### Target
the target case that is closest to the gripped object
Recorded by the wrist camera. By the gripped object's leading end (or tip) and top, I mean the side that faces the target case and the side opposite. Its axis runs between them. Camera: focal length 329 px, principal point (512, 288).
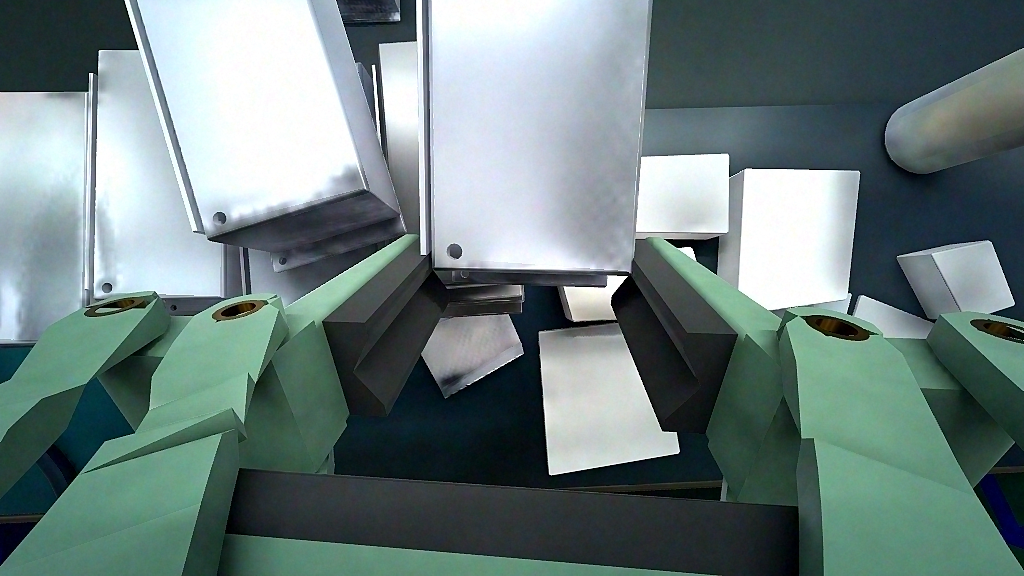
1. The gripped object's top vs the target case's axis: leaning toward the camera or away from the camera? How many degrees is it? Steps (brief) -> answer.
If it were straight, the gripped object would be seen about 29° from end-on
It's seen about 20° from end-on
Its top leans 29 - 20 = 9° toward the camera, so its leading end points away from the camera
=> 9° toward
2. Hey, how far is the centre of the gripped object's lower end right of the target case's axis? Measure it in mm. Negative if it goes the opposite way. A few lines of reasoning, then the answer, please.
Leading end at (532, 116), target case at (449, 160)
Gap along the axis ≈ 25.1 mm
Pushed straight on, it lands at (527, 150)
Its miss has a component of 78.8 px right
Scale that way ≈ 2.5 px/mm
Offset = 78.8 / 2.5 = 31.5 mm
=> 31.5
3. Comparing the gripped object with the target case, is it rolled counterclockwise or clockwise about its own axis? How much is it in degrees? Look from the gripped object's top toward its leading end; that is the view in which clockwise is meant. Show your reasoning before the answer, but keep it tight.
Across its leading end, its midline runs from (451, 117) to (617, 115)
Matched to the target case, that would run from (452, 126) to (617, 105)
So it's rolled about 6° clockwise
=> 6° clockwise
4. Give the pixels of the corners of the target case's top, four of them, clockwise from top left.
(375, 41), (502, 32), (524, 280), (395, 291)
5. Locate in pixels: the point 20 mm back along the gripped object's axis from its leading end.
(531, 88)
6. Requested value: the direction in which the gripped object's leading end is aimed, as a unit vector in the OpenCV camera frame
[0.08, -0.14, 0.99]
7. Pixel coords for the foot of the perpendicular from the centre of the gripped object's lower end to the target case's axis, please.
(436, 128)
